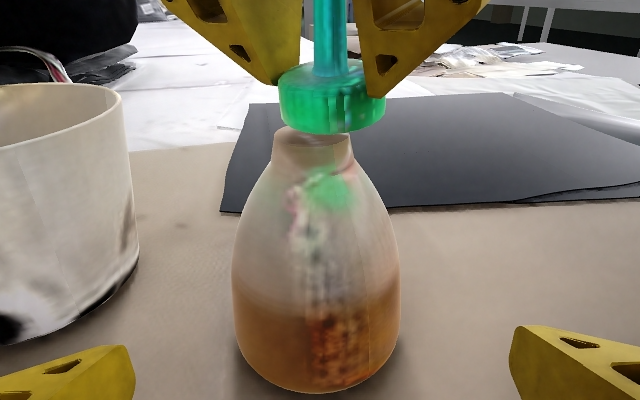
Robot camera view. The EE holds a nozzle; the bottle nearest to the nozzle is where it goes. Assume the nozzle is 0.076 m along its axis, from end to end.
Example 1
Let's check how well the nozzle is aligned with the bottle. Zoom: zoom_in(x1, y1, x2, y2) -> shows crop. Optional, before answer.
zoom_in(210, 0, 440, 230)
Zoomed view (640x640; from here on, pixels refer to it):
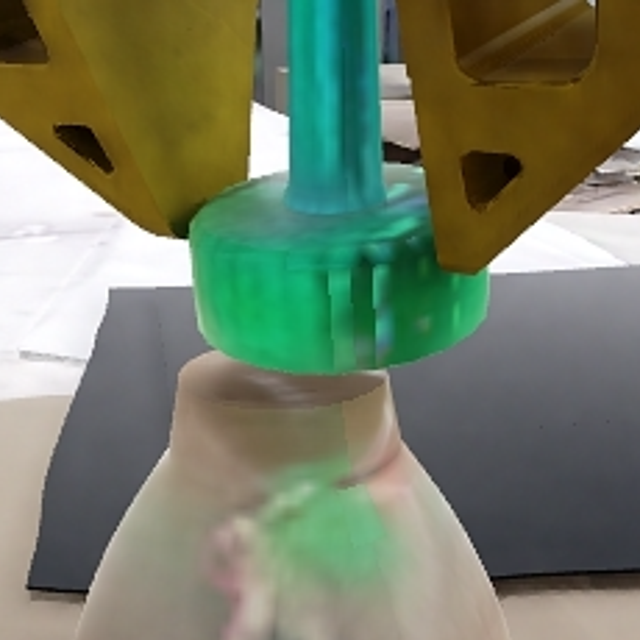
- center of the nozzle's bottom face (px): [342, 314]
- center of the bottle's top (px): [283, 371]
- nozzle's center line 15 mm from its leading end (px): [334, 176]
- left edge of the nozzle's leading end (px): [199, 324]
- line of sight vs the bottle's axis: 70°
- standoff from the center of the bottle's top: 0.69 cm
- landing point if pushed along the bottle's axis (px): [342, 373]
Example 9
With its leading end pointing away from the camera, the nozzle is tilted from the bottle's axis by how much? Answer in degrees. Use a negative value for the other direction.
6
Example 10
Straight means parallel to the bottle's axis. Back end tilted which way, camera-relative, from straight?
Toward the camera.
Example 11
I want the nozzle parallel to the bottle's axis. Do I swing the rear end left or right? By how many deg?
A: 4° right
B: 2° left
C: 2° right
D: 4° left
A
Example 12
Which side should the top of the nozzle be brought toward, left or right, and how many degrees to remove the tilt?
Right, 4°
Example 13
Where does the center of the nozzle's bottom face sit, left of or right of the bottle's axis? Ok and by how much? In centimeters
right, 0.67 cm
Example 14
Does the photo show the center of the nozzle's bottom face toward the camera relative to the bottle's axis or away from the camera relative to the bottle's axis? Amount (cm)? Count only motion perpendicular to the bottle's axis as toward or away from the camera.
toward, 0.11 cm
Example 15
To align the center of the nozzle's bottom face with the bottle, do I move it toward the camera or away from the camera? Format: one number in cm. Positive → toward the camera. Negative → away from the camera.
-0.11
